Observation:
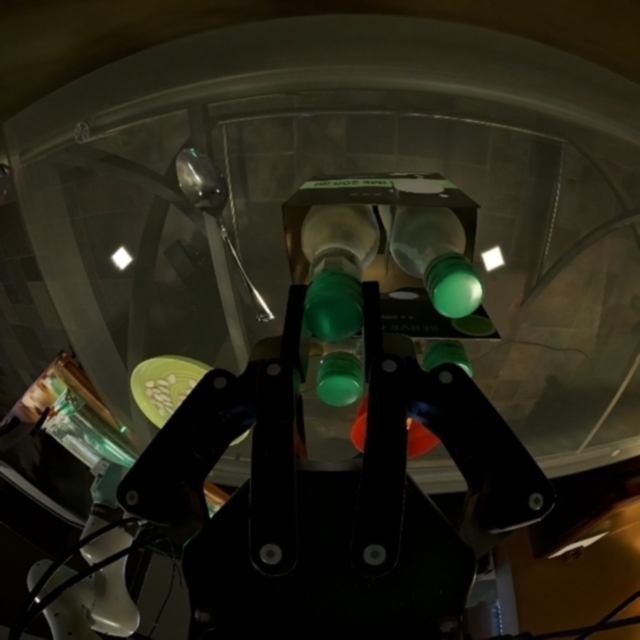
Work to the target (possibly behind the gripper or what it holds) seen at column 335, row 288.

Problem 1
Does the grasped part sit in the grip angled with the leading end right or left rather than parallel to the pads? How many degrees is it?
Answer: 1° right
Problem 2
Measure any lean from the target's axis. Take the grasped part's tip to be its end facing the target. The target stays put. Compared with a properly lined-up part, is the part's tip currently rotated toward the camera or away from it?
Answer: The tip is rotated 4° toward the camera.
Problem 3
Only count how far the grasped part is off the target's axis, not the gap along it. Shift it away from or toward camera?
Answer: Toward
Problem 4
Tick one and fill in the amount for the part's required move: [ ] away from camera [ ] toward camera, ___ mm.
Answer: Toward camera, 1.6 mm
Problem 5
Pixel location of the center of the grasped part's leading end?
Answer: [335, 294]
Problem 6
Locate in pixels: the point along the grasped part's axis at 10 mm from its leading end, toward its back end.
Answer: [335, 307]
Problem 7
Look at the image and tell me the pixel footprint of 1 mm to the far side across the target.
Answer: 2.0
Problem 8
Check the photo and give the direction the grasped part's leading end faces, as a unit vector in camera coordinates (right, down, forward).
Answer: [0.07, -0.61, 0.79]
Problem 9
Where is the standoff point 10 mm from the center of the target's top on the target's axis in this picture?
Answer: [334, 300]
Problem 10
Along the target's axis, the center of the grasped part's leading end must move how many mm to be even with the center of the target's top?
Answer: 1.7 mm
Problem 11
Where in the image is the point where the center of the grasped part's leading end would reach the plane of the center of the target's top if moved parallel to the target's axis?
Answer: [336, 292]
